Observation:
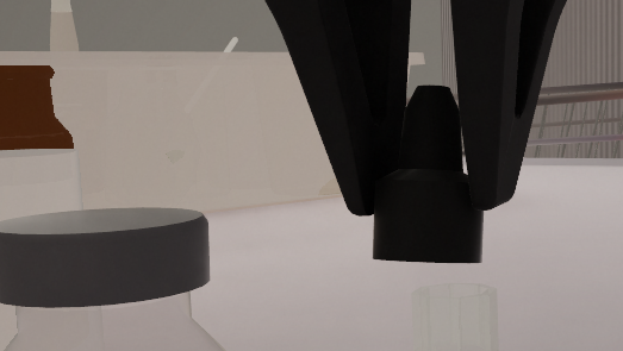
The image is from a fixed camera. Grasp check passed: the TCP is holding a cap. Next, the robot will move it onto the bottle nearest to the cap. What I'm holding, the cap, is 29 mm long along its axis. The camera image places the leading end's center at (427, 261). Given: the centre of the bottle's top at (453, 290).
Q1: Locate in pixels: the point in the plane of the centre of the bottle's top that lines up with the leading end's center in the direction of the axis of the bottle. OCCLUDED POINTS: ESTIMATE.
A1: (427, 286)

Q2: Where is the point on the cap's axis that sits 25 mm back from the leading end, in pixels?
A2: (430, 112)

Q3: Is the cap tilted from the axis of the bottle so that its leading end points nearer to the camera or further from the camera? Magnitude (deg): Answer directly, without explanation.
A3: nearer, 8 degrees

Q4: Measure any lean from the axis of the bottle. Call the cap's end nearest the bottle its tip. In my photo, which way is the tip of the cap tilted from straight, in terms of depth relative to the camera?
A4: Toward the camera

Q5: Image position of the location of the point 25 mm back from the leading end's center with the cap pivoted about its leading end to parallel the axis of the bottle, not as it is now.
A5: (422, 111)

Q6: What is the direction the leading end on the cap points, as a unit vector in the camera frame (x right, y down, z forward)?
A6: [-0.02, 1.00, 0.02]

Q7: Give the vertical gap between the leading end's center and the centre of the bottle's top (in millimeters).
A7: 4 mm

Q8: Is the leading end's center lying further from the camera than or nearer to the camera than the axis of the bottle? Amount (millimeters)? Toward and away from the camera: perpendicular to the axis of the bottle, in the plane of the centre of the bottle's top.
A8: further, 4 mm

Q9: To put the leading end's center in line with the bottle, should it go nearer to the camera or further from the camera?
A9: nearer

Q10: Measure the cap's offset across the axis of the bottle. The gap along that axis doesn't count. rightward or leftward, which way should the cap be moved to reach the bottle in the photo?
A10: rightward

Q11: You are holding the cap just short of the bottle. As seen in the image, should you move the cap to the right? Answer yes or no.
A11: Yes
